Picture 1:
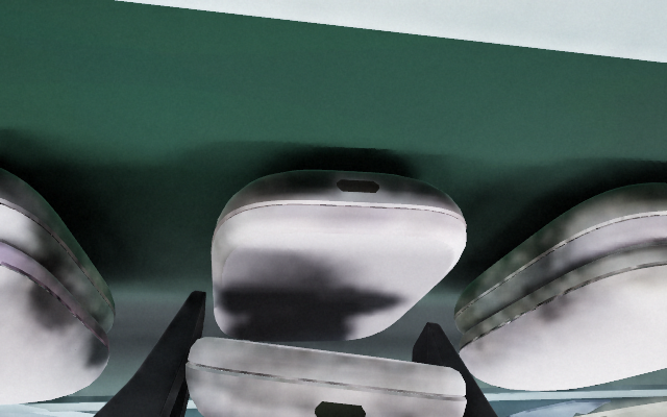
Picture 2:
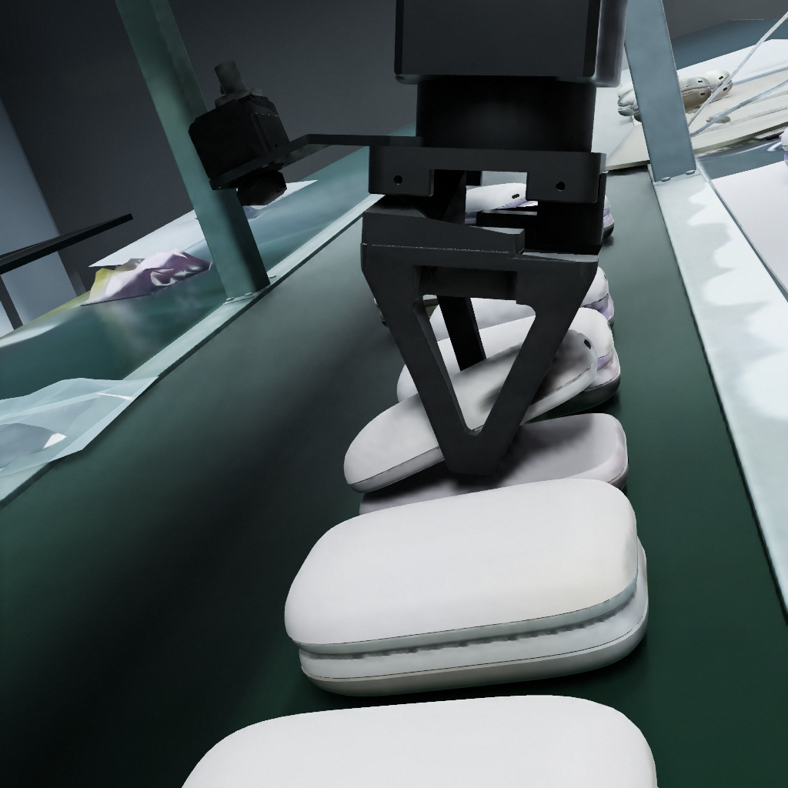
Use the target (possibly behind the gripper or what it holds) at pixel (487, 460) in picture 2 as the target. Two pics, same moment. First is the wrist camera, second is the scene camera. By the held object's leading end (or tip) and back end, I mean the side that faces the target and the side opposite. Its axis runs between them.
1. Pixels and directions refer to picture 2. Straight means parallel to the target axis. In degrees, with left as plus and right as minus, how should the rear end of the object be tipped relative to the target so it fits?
-11°
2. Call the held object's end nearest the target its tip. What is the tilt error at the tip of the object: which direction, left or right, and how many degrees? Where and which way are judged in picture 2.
Right, 11°
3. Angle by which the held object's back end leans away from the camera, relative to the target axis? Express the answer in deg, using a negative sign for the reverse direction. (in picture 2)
10
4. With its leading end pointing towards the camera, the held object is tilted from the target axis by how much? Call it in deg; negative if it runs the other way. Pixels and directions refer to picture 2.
10
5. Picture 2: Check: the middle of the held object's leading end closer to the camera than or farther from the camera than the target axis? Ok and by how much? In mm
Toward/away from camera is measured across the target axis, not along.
farther, 2.7 mm
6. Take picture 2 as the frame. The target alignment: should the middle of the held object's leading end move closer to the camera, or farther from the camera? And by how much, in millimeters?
closer, 2.7 mm
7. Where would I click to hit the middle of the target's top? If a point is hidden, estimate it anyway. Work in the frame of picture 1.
[321, 302]
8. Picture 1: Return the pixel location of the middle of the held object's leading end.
[312, 349]
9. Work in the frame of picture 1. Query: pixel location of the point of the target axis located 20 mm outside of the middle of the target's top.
[323, 380]
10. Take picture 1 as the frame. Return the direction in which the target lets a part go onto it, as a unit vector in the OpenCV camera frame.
[-0.05, -0.89, 0.45]
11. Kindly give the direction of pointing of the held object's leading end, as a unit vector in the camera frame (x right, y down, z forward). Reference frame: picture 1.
[0.12, -0.96, 0.25]
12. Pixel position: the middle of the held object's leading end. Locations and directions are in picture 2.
[477, 426]
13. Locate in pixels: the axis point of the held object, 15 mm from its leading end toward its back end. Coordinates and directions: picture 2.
[457, 390]
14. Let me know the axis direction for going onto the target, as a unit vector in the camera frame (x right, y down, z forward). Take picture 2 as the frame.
[0.30, 0.90, 0.30]
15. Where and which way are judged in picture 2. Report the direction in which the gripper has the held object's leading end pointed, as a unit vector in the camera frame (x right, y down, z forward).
[0.48, 0.87, 0.11]
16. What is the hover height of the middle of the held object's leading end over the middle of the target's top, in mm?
12.3 mm
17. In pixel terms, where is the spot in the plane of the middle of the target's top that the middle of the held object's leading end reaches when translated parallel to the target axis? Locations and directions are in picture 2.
[487, 457]
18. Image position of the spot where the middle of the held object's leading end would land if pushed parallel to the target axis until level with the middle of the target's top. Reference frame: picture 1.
[310, 303]
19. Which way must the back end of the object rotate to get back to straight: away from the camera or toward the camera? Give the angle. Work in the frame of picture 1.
Toward the camera, 12°
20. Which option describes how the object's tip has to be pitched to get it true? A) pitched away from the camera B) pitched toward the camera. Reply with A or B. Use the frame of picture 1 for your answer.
A
